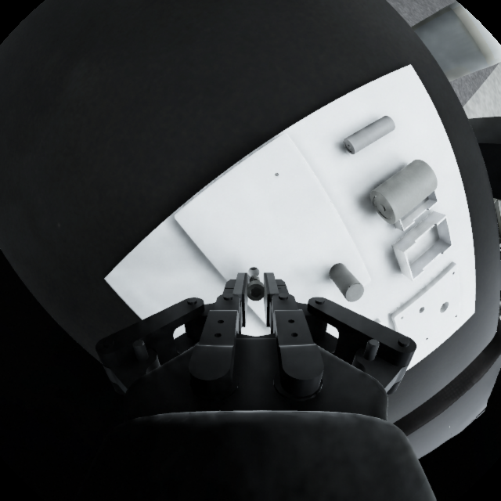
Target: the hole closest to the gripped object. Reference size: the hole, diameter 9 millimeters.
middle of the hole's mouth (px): [253, 272]
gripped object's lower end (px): [254, 279]
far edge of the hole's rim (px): [253, 277]
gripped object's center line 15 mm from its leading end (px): [255, 286]
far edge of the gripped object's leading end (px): [255, 284]
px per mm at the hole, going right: 1.2
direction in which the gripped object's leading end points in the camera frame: [-0.01, -0.18, 0.98]
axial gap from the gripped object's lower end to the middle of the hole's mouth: 0.004 m
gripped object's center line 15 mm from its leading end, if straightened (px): [255, 289]
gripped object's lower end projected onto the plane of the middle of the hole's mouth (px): [254, 277]
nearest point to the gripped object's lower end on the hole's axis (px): [253, 274]
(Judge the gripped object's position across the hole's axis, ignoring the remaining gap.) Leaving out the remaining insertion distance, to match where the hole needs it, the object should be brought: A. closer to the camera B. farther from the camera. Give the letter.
A
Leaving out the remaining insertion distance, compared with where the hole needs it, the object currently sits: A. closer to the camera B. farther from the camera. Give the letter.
B
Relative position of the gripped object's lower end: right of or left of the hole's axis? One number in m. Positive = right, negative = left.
0.000
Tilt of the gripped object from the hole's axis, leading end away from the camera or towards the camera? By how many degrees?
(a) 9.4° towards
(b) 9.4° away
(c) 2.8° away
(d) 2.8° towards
b
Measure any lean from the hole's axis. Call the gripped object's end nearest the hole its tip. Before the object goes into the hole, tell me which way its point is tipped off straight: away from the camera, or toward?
Away
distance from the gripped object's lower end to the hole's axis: 0.005 m
